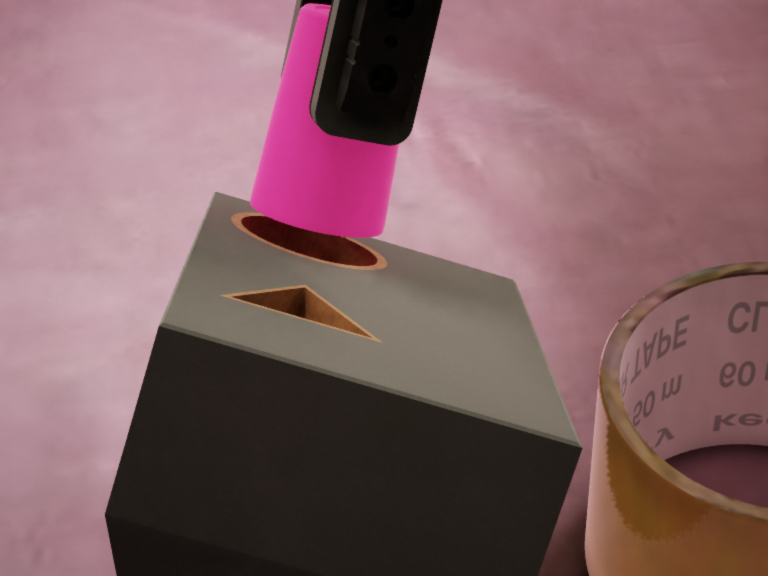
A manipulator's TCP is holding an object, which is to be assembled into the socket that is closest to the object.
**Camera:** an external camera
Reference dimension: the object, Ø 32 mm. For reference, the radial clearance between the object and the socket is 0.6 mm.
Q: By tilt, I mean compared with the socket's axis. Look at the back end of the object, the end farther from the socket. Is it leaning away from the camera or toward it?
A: Toward it
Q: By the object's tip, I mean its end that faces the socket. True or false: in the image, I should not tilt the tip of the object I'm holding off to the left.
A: False
